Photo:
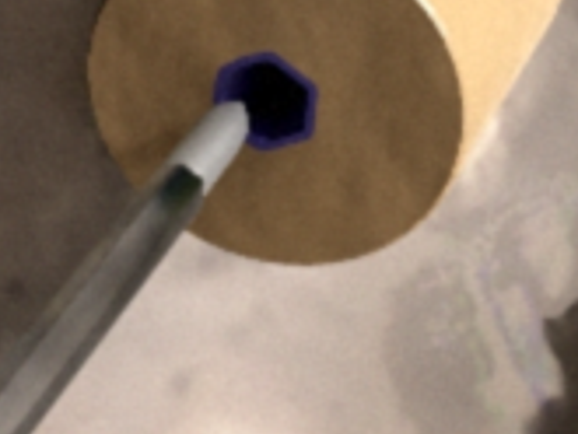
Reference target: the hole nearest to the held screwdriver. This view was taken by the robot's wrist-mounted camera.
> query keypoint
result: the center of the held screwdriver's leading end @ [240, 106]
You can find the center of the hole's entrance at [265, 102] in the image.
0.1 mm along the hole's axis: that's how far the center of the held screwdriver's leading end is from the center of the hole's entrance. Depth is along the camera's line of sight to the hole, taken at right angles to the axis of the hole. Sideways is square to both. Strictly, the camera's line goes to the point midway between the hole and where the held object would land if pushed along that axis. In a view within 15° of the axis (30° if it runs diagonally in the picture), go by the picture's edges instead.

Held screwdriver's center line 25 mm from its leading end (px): [162, 206]
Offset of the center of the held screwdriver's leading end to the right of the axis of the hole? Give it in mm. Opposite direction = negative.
-2
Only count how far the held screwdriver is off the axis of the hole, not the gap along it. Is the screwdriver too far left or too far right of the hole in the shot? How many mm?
Left, 2 mm
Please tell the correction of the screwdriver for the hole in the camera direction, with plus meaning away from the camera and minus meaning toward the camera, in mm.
-3 mm
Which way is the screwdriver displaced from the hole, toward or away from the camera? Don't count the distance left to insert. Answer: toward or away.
away
